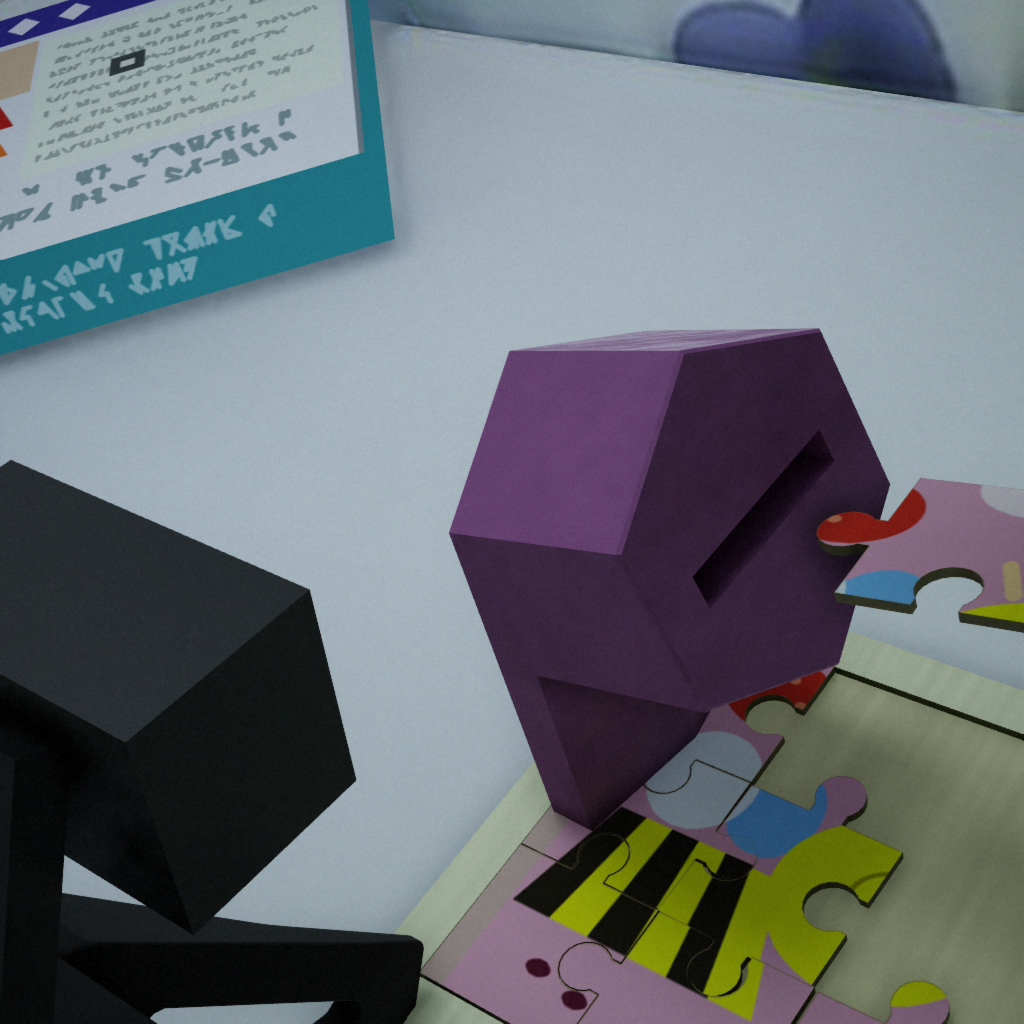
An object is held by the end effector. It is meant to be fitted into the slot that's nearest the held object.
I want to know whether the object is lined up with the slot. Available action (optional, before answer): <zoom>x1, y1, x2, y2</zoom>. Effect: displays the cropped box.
<zoom>464, 270, 1024, 830</zoom>
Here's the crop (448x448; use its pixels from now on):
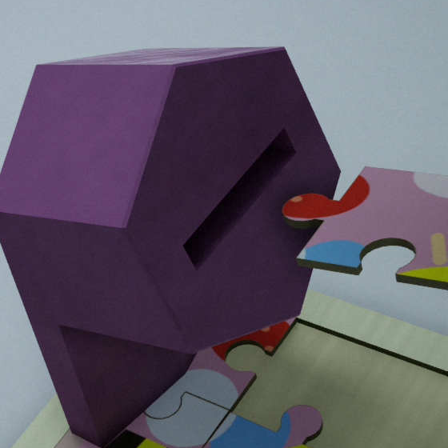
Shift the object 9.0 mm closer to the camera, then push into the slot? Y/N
No. Swing the object's rear end 13° closer to the camera, pivoting on its leading end. Twist it 7° counterclockwise, as seen from its rear end. Then make that move, and guide it straight in.
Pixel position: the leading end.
(284, 208)
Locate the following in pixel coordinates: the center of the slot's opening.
(241, 197)
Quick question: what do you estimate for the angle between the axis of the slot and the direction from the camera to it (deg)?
49
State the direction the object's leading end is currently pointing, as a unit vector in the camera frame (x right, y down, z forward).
[-0.80, -0.11, 0.59]
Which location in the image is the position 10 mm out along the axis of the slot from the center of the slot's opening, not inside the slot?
(284, 201)
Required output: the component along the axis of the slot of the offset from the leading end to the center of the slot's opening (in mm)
3.0
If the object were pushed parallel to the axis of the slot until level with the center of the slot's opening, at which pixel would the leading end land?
(272, 206)
